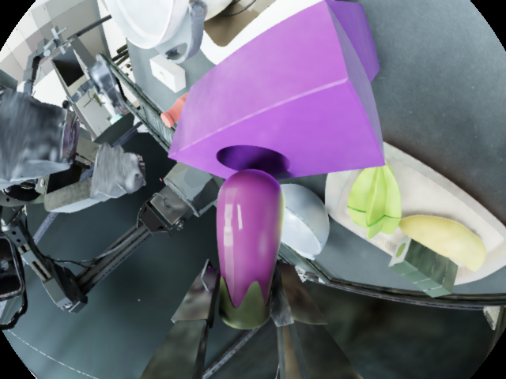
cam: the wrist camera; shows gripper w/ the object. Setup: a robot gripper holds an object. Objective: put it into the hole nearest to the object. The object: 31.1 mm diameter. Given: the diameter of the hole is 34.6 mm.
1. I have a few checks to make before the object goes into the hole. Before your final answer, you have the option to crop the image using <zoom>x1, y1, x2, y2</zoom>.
<zoom>130, 109, 400, 379</zoom>
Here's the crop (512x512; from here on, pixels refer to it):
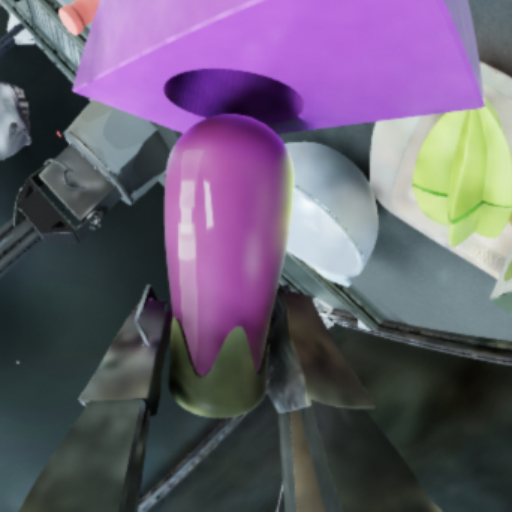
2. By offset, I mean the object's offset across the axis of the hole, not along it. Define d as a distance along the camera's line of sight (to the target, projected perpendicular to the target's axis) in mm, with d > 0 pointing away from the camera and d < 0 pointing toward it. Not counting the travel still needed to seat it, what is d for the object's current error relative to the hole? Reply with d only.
4.4
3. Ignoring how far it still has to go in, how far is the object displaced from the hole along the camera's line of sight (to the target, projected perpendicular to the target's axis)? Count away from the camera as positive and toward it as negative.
+4.4 mm
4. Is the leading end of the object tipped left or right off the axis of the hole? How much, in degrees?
left, 3.9°
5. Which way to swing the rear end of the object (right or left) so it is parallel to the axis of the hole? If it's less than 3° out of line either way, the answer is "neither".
left
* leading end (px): [233, 117]
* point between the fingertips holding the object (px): [220, 299]
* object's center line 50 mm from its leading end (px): [221, 319]
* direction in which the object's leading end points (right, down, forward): [0.06, -0.97, 0.24]
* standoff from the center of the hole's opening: 2.8 mm
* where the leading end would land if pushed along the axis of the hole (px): [234, 107]
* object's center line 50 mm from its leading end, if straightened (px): [207, 318]
